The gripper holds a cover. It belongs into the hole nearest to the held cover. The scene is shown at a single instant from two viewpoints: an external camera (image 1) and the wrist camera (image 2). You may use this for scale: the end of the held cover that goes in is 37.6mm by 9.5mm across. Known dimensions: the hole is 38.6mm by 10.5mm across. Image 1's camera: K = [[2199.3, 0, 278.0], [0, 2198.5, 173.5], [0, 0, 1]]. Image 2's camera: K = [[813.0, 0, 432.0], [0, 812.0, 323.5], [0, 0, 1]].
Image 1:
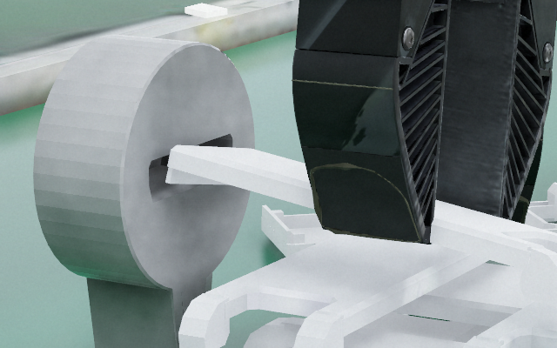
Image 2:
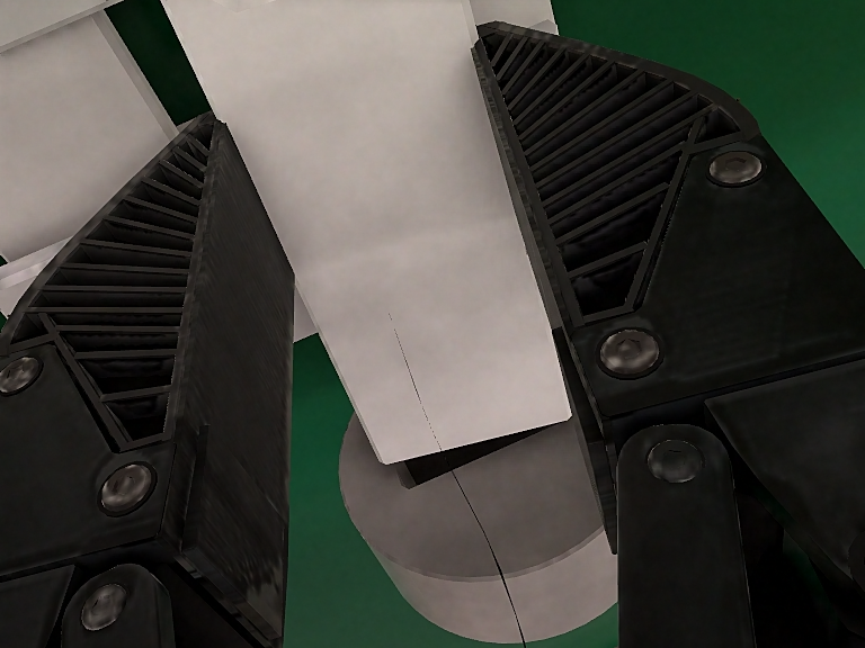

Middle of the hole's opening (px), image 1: (192, 167)
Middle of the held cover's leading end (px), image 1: (207, 164)
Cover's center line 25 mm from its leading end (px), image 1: (292, 188)
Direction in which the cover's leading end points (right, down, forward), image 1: [-0.84, -0.24, 0.49]
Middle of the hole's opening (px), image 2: (487, 430)
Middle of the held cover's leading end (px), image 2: (474, 428)
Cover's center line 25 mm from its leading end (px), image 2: (438, 329)
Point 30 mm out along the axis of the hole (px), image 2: (446, 326)
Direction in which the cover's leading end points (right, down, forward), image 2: [0.28, 0.76, 0.58]
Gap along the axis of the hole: 2.9 mm
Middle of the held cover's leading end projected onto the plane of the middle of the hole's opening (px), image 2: (478, 437)
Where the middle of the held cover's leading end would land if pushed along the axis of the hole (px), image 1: (197, 163)
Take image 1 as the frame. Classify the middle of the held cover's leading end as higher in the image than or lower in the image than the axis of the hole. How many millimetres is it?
1.2 mm higher
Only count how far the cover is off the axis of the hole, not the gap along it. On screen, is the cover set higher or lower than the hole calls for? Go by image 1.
higher
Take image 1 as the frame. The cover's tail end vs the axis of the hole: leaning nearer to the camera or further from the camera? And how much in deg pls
0°
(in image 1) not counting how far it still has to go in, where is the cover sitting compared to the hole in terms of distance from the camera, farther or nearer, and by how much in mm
farther, 2.0 mm
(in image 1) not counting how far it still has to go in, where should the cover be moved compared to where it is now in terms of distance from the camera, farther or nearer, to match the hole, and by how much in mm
nearer, 2.0 mm
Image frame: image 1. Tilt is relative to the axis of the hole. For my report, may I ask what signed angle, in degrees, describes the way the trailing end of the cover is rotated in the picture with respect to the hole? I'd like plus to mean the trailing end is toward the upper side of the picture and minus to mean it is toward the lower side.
-7°
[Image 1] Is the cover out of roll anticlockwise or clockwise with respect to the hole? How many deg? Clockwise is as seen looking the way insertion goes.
12° clockwise
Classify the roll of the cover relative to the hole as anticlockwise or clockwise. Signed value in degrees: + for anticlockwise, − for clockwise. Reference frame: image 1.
-12
